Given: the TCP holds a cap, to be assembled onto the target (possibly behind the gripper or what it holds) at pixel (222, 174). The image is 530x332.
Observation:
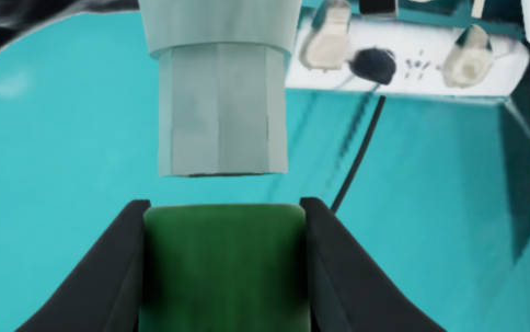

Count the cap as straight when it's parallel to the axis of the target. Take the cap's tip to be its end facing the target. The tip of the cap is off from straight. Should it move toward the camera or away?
toward
